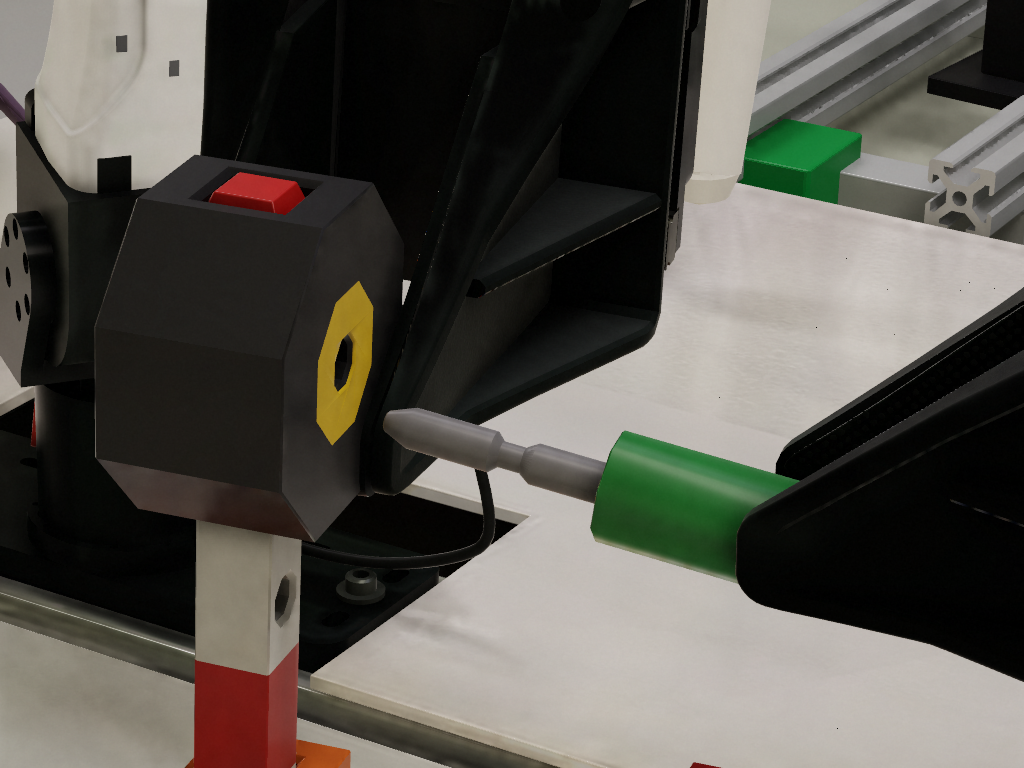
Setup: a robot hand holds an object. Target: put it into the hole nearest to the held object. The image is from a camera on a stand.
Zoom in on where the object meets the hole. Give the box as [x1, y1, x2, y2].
[240, 240, 560, 560]
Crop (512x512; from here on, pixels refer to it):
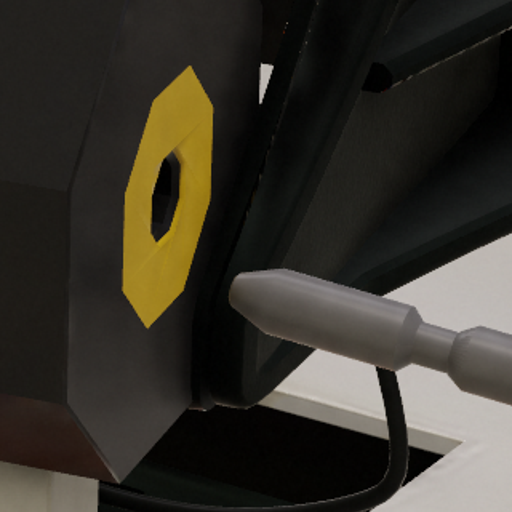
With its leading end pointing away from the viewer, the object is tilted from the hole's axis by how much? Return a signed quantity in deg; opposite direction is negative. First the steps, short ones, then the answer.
Leading end at (233, 288)
20 mm back along its center line: (445, 350)
If it were straight, that would be at (448, 327)
The difference has a component of 3.0 px away from the viewer
At about 2.91 px/mm, that's 3.0 / 2.91 = 1.0 mm
Its back end leans asin(1.0 / 20) = 3° that way, so its leading end points toward the viewer
=> -3
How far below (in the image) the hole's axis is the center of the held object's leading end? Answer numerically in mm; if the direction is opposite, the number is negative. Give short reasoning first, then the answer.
Leading end at (233, 288), hole at (167, 196)
Gap along the axis ≈ 7.7 mm
Pushed straight in, it lands at (151, 274)
Its miss has a component of 78.9 px toward the bottom of the picture
Scale that way ≈ 11.24 px/mm
Offset = 78.9 / 11.24 = 7.0 mm
=> +7.0
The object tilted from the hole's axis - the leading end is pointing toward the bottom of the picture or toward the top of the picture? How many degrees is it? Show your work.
Leading end at (233, 288)
20 mm back along its center line: (445, 350)
If it were straight, that would be at (448, 327)
The difference has a component of 24.1 px toward the bottom of the picture
At about 11.42 px/mm, that's 24.1 / 11.42 = 2.1 mm
Its back end leans asin(2.1 / 20) = 6° that way, so its leading end points toward the top of the picture
=> 6° up
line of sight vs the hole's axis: 72°
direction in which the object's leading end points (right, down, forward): [-0.94, -0.27, 0.21]
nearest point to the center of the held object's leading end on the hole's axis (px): (248, 211)
